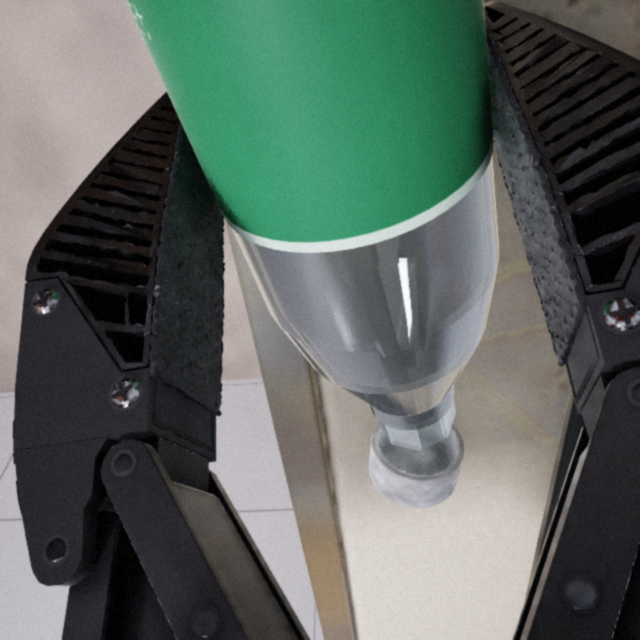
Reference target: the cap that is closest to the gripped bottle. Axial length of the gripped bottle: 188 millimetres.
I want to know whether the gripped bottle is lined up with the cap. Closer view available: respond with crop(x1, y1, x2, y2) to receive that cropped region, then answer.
crop(280, 160, 620, 500)
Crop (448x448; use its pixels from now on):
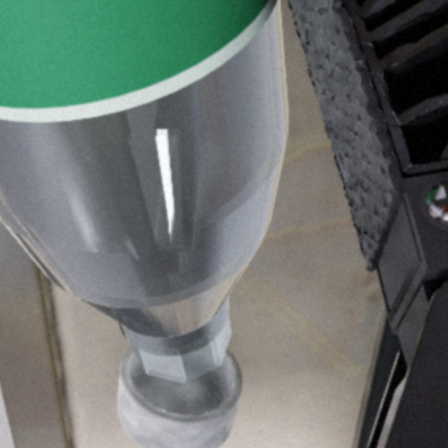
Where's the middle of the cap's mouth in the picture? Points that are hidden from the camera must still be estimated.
(181, 371)
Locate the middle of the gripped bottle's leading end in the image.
(180, 339)
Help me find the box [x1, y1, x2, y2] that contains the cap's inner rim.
[129, 331, 234, 414]
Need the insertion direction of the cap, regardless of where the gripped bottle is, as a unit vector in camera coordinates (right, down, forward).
[-0.01, 0.77, 0.64]
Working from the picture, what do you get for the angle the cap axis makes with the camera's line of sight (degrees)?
40°
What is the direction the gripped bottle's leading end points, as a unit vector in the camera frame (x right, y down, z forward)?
[0.25, 0.68, 0.69]
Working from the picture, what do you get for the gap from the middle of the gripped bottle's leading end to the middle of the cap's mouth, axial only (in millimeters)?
6.9 mm
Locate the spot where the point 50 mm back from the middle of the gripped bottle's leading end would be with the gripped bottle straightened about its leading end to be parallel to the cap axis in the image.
(207, 169)
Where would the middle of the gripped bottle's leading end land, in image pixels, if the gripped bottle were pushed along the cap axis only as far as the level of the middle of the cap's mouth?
(177, 358)
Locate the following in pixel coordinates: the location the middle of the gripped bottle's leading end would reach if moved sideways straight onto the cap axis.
(184, 351)
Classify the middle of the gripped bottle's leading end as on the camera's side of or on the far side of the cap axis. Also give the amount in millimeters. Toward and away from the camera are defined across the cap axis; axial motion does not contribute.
Far side, 3.5 mm
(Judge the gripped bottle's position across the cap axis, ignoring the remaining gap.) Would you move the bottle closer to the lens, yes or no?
Yes
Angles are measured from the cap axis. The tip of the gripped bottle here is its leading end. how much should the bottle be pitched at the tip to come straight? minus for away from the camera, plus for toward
+9°
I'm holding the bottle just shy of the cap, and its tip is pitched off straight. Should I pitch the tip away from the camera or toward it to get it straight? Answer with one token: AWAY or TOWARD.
TOWARD
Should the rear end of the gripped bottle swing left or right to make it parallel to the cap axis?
Right
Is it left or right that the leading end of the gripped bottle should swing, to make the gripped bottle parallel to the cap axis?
Left
